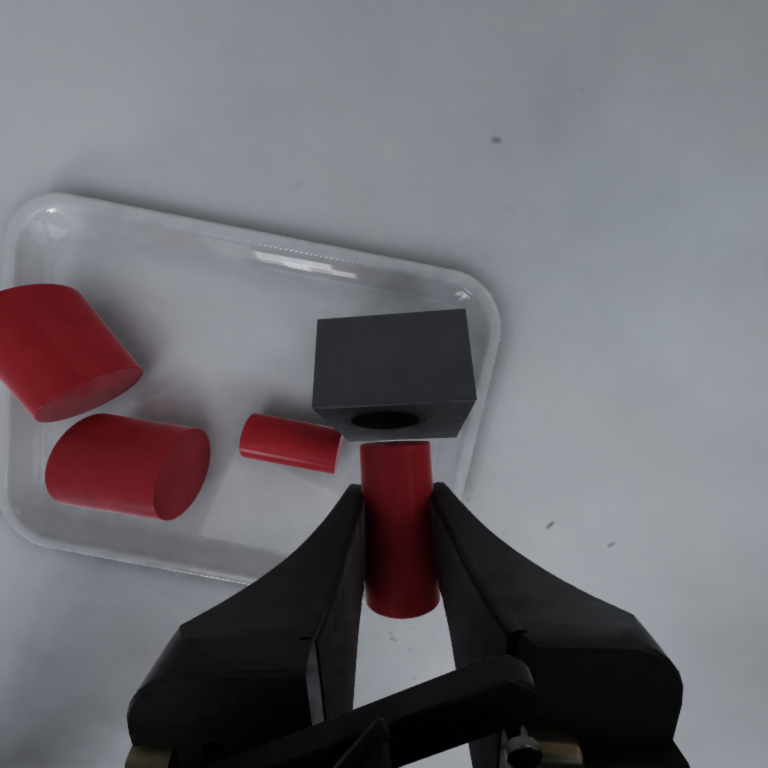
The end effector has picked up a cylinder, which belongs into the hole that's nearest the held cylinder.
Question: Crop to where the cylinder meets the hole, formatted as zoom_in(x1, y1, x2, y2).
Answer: zoom_in(230, 290, 610, 670)
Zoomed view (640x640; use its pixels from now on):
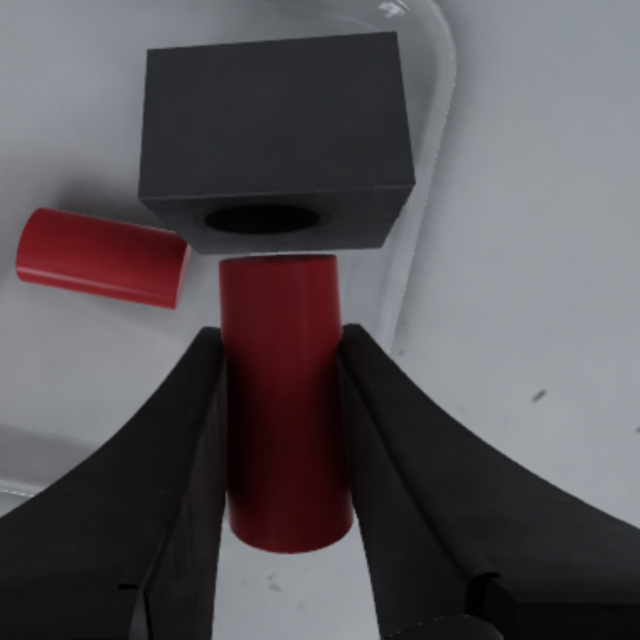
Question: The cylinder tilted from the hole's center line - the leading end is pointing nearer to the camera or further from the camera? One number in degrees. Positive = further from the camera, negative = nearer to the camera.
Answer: -14
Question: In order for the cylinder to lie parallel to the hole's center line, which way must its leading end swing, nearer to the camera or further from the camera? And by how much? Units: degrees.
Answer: further, 14 degrees
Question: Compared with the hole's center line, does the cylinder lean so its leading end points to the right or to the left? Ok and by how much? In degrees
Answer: left, 1 degree
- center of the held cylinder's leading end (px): [277, 257]
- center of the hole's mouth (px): [262, 220]
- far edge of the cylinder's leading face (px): [276, 254]
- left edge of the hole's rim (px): [203, 222]
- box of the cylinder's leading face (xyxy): [218, 253, 337, 262]
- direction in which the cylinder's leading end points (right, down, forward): [-0.05, -0.99, 0.12]
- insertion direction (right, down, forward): [-0.02, -0.94, 0.35]
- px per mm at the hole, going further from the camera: 1.2
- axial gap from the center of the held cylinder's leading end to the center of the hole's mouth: 0.008 m
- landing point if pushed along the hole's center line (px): [276, 217]
